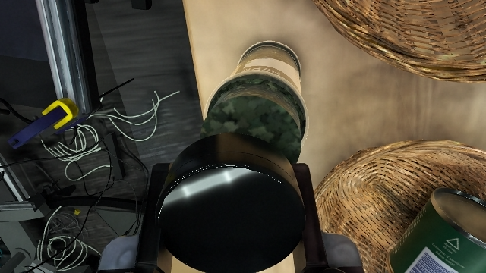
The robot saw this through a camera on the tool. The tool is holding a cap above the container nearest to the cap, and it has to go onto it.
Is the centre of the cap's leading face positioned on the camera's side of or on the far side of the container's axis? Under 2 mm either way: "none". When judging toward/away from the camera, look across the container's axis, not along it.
far side
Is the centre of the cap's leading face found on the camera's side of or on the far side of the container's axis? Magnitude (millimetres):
far side, 14 mm
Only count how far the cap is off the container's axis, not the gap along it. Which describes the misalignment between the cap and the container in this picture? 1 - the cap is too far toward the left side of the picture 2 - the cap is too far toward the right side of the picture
1
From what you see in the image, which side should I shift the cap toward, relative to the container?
The right
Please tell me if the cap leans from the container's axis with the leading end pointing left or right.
left
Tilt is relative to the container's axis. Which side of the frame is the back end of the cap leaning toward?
Right
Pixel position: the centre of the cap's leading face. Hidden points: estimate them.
(232, 190)
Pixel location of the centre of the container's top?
(249, 144)
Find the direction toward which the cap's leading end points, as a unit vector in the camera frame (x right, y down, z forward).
[-0.01, -0.45, 0.90]
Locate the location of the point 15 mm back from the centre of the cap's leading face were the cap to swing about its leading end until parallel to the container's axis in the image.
(224, 216)
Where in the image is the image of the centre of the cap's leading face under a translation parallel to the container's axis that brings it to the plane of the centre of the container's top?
(237, 171)
